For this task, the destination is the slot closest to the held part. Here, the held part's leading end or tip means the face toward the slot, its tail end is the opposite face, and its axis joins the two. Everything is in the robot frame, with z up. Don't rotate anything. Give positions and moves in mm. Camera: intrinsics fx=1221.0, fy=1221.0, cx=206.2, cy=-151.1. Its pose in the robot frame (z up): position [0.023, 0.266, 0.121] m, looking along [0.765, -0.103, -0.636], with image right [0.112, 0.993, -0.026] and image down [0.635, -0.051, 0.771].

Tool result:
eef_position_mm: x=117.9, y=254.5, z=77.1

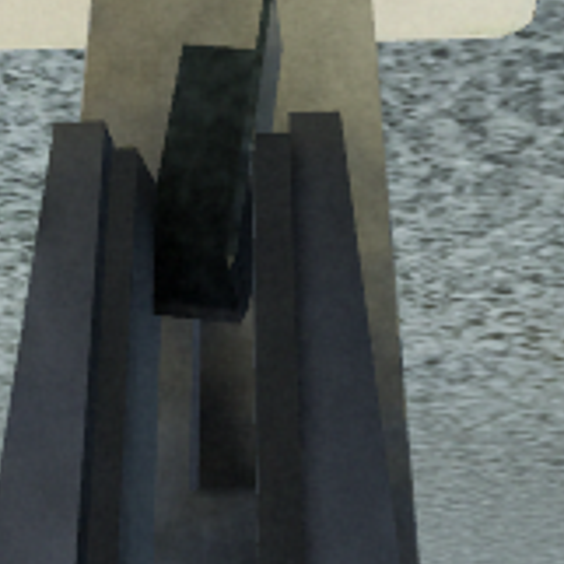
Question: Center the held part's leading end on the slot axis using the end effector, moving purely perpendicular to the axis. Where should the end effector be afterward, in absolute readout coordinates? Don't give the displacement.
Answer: x=117.9, y=255.3, z=80.8
